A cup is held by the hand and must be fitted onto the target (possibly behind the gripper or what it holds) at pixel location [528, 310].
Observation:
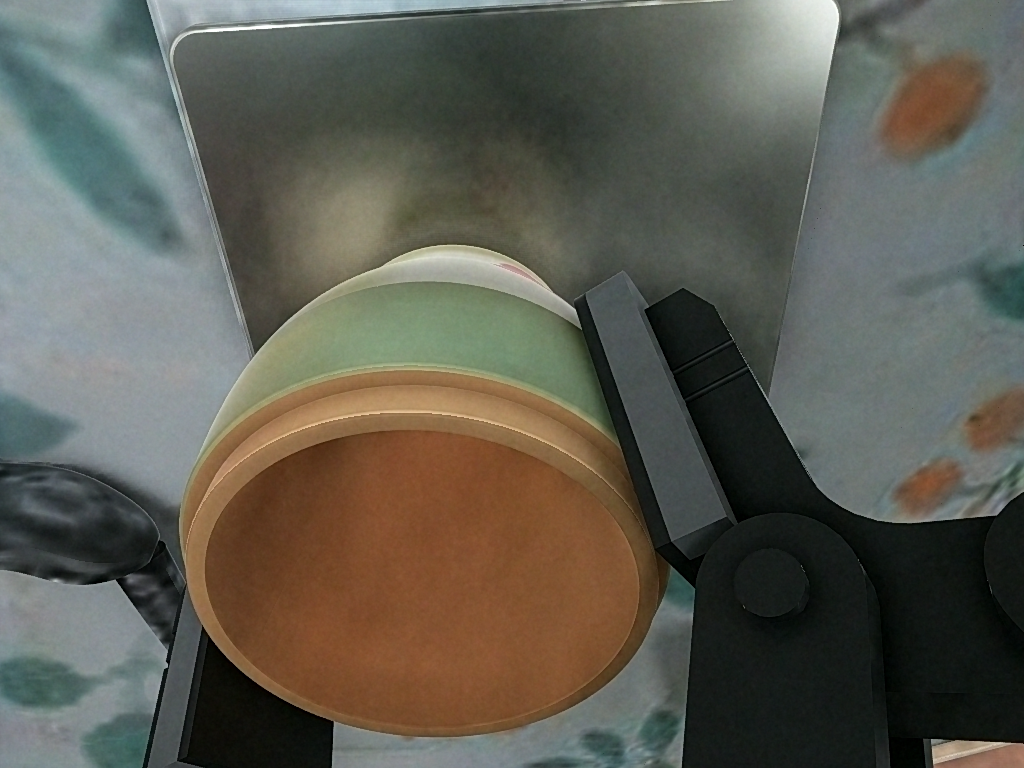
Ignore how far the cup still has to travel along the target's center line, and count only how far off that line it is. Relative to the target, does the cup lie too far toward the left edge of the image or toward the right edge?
It lies too far toward the left edge.
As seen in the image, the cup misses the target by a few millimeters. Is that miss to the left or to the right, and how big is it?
To the left, 13.9 mm
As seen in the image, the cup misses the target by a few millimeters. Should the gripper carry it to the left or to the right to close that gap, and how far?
To the right, 13.9 mm
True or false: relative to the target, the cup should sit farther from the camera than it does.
False
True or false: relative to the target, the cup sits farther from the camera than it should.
True
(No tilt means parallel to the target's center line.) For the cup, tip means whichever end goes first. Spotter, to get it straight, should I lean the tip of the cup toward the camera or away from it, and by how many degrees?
Toward the camera, 2°
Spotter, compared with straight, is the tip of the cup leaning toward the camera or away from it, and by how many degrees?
Away from the camera, 2°
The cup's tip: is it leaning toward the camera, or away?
away
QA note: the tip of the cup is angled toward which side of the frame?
Right
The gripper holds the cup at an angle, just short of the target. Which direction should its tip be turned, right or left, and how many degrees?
Left, 7 degrees
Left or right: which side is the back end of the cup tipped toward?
Left
